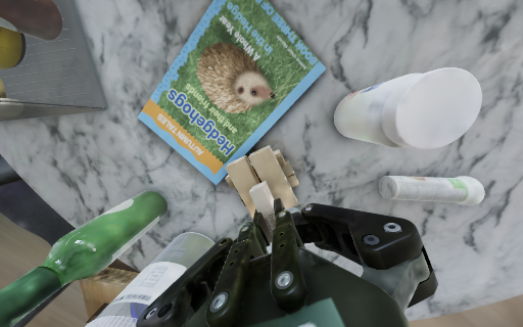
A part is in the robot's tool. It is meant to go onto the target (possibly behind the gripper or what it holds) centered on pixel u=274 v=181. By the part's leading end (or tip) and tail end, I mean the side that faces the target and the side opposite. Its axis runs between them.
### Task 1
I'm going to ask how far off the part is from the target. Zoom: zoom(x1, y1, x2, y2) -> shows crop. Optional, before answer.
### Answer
zoom(180, 130, 370, 320)
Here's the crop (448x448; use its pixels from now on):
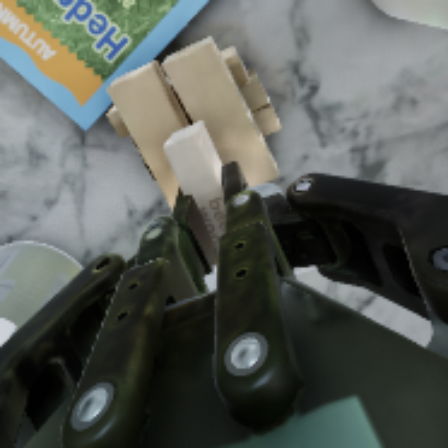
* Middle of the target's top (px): (222, 123)
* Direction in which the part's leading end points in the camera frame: [0.12, -0.05, 0.99]
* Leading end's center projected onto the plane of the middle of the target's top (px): (220, 182)
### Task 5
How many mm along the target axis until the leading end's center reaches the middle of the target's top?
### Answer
Hard to tell at this size: probably 12 to 30 mm. A closer look would help.
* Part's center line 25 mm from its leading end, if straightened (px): (221, 240)
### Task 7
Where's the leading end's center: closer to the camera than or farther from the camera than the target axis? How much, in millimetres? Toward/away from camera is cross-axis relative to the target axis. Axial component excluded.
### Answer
Farther, 31.3 mm
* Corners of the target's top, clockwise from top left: (159, 64), (210, 39), (281, 177), (233, 197)
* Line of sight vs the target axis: 23°
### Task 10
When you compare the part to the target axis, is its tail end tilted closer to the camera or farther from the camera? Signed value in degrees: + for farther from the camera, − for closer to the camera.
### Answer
-13
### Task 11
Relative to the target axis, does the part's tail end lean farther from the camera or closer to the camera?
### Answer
Closer
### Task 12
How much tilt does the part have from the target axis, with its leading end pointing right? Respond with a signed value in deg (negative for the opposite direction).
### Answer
+3
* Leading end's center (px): (221, 201)
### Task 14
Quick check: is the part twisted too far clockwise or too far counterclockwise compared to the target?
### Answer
clockwise
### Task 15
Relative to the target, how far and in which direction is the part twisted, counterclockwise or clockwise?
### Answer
It's twisted 2° clockwise.
